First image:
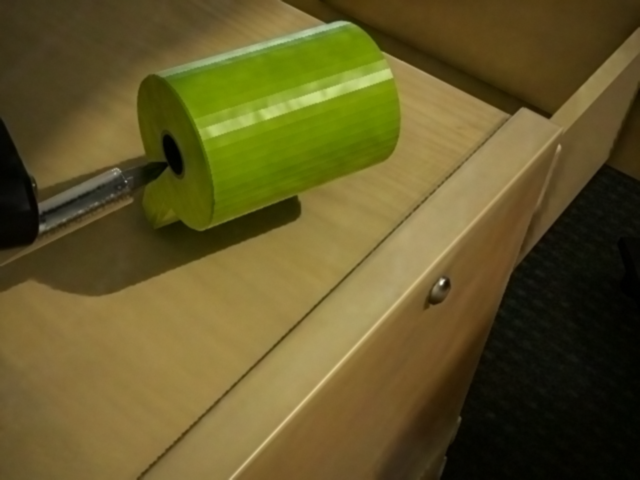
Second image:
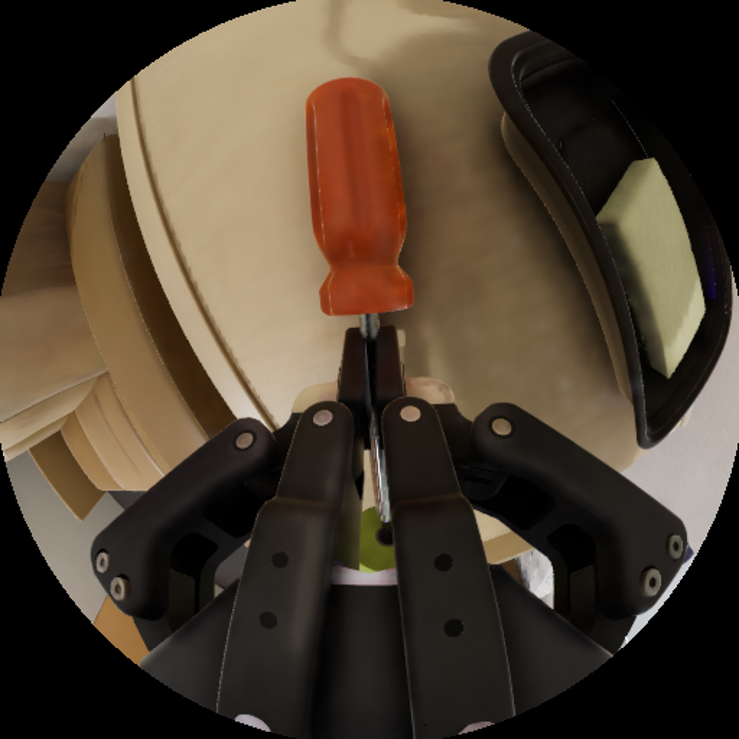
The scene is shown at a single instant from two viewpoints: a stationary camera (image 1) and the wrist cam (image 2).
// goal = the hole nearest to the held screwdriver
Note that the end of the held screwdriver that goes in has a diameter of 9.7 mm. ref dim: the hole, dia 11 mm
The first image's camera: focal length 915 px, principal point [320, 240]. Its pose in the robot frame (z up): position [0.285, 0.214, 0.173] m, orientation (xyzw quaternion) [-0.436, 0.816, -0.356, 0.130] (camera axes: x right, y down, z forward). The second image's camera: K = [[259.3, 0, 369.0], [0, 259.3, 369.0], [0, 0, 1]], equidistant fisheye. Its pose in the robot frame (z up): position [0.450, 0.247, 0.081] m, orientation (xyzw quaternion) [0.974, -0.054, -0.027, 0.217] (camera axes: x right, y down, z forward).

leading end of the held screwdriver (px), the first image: [167, 163]
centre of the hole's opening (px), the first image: [172, 154]
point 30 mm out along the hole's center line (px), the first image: [61, 191]
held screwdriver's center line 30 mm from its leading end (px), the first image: [60, 215]
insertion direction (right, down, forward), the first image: [0.83, -0.34, 0.45]
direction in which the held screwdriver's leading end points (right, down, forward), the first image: [0.82, -0.45, 0.35]
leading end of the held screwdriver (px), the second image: [388, 530]
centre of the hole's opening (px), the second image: [389, 535]
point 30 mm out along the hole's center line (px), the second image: [387, 502]
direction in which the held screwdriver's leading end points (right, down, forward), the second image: [0.10, 0.95, 0.29]
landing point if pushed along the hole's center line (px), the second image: [388, 531]
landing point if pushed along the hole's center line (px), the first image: [173, 161]

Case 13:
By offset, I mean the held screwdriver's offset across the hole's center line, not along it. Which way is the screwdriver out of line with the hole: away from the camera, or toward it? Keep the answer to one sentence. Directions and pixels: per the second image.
It is out of line away from the camera.

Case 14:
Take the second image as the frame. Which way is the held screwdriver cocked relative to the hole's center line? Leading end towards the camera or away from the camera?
towards

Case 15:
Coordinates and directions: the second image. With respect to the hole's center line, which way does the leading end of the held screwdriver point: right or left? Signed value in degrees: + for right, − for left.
1.2

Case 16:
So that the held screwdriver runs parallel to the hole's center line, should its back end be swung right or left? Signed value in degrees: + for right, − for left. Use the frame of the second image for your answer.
1.2
